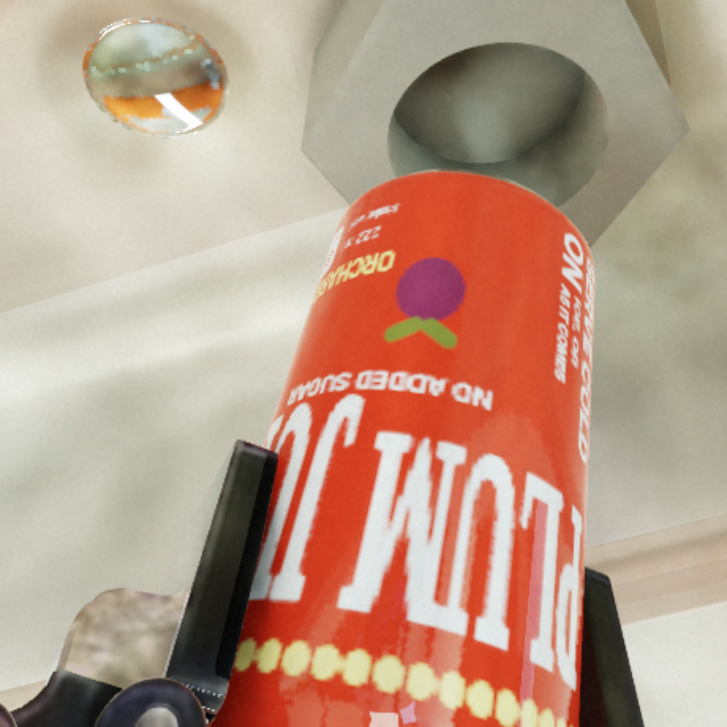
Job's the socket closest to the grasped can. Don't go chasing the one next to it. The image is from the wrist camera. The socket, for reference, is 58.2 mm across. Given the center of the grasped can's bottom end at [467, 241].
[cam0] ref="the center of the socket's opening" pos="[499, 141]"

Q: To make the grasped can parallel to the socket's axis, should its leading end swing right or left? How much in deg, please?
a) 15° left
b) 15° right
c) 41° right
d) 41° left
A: a

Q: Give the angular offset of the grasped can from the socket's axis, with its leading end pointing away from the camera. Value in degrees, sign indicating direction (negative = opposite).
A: -8

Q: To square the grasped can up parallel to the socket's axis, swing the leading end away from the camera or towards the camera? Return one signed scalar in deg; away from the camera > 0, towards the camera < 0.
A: 8
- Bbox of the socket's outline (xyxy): [387, 42, 609, 225]
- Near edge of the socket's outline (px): [483, 44]
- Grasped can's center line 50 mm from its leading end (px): [426, 460]
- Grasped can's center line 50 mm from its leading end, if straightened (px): [494, 438]
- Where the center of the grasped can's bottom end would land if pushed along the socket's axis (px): [454, 149]
